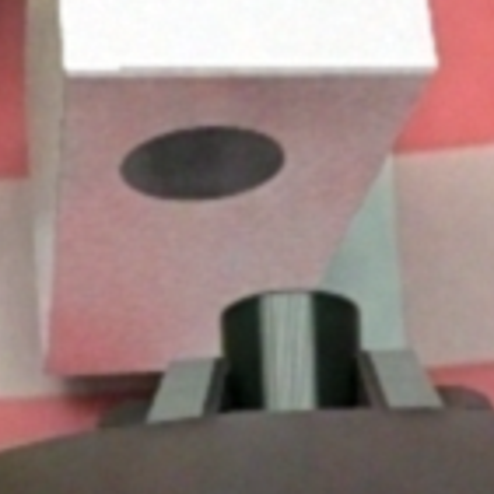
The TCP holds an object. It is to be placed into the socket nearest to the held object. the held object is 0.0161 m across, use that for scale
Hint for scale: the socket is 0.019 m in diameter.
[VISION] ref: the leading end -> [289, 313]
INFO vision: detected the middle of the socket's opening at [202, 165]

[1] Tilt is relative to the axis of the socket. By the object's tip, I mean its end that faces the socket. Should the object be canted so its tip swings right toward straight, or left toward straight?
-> Left
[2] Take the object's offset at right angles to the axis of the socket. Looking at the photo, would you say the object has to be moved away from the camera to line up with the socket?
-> No
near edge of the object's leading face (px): [288, 287]
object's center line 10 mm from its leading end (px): [294, 397]
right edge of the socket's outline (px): [285, 156]
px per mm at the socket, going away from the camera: 3.9
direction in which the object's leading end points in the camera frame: [-0.05, -0.96, 0.27]
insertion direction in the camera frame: [-0.11, -0.96, 0.26]
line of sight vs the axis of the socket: 64°
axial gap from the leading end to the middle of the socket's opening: 17.7 mm
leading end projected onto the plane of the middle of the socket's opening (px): [273, 171]
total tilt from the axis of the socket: 4°
